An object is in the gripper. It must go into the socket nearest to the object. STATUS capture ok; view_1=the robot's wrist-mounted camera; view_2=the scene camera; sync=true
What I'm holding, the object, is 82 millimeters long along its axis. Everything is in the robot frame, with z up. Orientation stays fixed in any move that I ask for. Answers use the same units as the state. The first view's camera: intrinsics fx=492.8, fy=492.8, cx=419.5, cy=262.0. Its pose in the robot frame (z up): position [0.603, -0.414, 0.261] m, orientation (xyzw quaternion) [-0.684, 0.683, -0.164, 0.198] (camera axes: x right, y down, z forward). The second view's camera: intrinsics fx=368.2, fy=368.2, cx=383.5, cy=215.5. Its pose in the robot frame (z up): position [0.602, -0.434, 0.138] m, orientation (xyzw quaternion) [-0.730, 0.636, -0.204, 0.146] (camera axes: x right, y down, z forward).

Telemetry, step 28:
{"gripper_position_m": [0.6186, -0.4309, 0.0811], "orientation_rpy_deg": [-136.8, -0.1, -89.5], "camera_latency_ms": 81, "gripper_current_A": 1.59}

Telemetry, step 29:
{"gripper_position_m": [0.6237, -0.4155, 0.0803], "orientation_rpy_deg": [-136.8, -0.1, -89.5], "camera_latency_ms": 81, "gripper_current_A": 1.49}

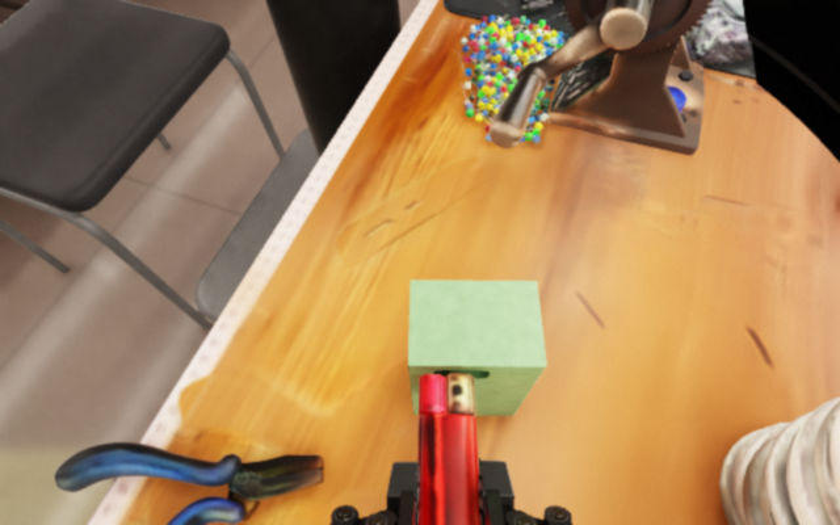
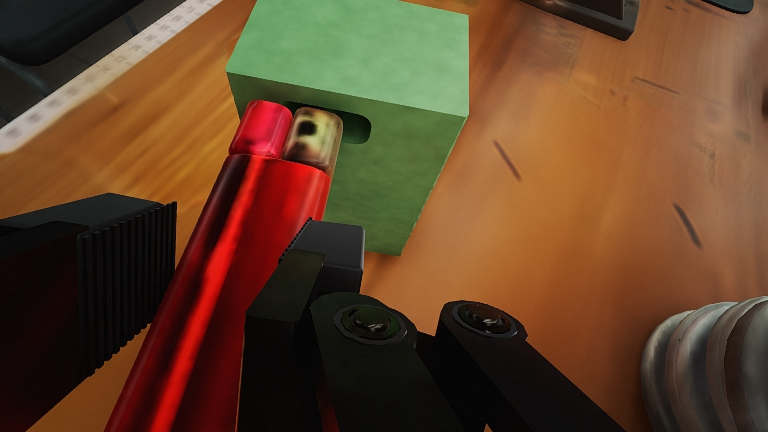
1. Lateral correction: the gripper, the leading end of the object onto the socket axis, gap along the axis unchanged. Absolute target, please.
[0.6237, -0.4213, 0.0786]
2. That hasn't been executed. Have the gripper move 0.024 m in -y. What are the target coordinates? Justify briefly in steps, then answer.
Now at [0.6237, -0.4155, 0.0803]
Move by [0.0000, -0.0240, 0.0000]
x: 0.6237 + 0.0000 = 0.6237
y: -0.4155 - 0.0240 = -0.4395
z: 0.0803 + 0.0000 = 0.0803
=> [0.6237, -0.4395, 0.0803]
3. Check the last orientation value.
[-136.8, -0.1, -89.5]
